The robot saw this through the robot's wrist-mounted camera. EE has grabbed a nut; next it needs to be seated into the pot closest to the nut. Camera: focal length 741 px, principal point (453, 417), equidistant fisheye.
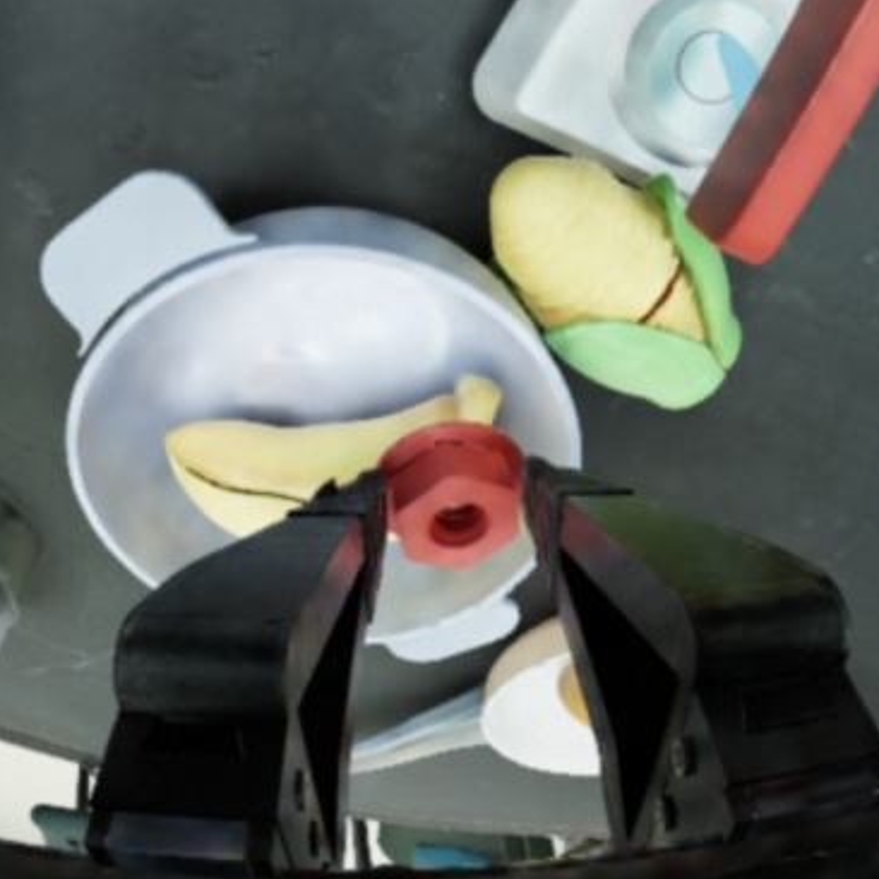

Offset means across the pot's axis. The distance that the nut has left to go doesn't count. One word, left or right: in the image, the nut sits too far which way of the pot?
right
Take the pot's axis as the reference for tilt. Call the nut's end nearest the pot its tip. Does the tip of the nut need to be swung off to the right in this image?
Yes.
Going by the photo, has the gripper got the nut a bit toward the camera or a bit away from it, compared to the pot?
A bit toward the camera, 8 mm.
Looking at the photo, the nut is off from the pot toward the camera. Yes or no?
Yes
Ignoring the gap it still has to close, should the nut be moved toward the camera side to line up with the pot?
No
